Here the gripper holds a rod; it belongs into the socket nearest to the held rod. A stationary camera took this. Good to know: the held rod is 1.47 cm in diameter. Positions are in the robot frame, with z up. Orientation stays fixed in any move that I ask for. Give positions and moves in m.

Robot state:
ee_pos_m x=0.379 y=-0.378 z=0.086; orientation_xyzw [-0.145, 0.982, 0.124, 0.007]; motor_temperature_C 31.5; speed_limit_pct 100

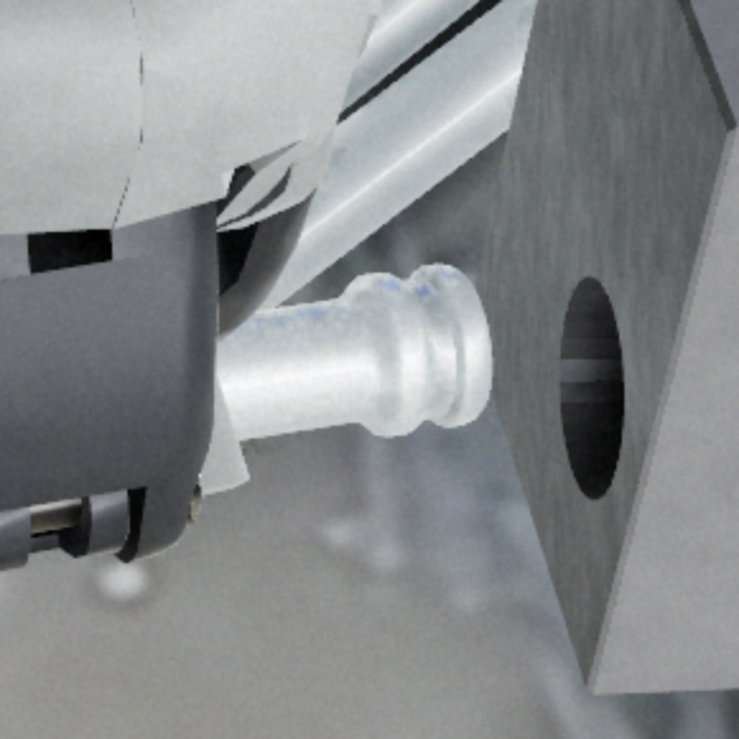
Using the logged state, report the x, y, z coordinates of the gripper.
x=0.379 y=-0.378 z=0.086

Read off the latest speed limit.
100%
